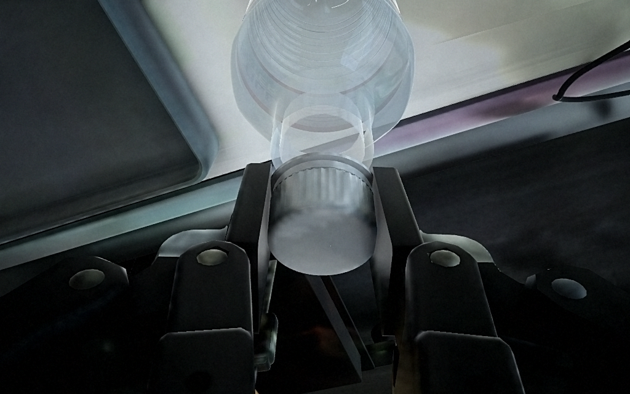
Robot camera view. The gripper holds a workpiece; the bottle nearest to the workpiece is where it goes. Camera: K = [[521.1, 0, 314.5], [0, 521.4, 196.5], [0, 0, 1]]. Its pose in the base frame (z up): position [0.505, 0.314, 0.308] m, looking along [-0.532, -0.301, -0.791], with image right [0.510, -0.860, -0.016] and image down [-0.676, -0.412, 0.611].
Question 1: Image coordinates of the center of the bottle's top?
(322, 151)
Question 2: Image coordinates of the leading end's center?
(322, 192)
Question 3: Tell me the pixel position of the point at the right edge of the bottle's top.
(365, 152)
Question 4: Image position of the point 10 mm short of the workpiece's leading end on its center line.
(322, 222)
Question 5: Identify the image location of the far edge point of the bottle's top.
(321, 186)
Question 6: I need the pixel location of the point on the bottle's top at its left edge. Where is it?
(278, 151)
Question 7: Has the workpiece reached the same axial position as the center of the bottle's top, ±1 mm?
no
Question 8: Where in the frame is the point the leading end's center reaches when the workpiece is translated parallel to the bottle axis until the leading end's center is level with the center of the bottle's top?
(322, 167)
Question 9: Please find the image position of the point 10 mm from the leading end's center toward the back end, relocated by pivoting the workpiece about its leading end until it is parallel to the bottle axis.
(322, 218)
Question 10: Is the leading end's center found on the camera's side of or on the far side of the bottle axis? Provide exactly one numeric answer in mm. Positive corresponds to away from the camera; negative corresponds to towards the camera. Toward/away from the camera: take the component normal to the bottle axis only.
4.7
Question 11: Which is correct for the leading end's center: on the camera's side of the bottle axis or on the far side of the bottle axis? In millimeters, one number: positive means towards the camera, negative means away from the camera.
-4.7
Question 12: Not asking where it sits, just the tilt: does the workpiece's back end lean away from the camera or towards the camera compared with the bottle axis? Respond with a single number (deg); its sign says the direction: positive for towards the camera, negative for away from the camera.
-8
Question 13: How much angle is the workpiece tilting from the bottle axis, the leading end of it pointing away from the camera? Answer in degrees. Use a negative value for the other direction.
-8
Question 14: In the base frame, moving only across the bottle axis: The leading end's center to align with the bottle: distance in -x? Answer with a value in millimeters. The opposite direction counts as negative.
-4.0
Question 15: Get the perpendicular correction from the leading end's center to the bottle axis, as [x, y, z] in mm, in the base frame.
[4.0, 2.6, 0.0]
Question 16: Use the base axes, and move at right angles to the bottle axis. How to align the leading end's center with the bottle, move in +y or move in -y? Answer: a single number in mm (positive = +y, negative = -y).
2.6
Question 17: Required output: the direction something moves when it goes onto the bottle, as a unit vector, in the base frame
[0.00, 0.00, -1.00]
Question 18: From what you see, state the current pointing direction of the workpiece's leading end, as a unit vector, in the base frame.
[0.11, 0.08, -0.99]
